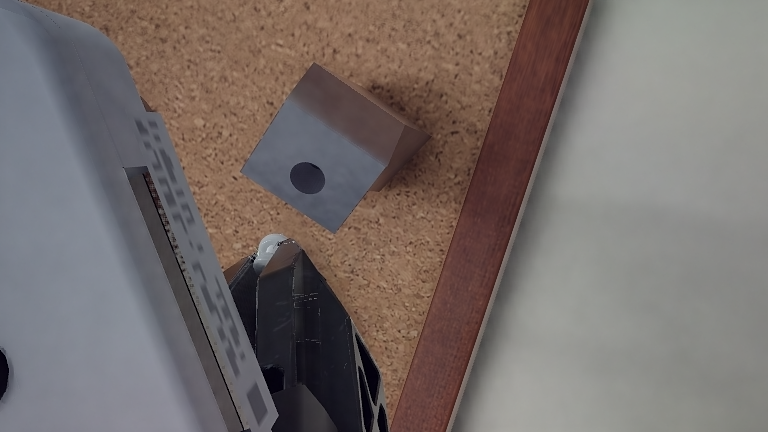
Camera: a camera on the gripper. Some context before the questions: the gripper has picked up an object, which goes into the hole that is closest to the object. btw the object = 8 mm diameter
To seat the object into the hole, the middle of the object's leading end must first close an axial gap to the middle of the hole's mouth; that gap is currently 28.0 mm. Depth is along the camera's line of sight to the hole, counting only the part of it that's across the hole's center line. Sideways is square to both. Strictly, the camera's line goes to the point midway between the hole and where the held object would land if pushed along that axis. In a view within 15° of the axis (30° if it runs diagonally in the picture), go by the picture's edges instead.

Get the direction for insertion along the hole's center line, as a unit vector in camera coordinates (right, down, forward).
[0.20, -0.51, 0.84]

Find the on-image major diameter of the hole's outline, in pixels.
37

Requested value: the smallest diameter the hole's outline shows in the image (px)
30

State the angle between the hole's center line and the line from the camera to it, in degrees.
33

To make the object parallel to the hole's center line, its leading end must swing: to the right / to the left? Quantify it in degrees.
3° right

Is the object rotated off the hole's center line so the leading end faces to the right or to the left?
left

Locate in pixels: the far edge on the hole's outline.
[299, 191]

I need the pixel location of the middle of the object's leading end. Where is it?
[282, 233]

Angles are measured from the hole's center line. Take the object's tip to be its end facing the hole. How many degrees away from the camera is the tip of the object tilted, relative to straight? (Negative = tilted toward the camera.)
17°

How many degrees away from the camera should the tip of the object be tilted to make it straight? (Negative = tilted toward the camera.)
-17°

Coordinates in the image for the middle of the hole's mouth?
[307, 178]

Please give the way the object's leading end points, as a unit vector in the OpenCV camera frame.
[0.01, -0.31, 0.95]
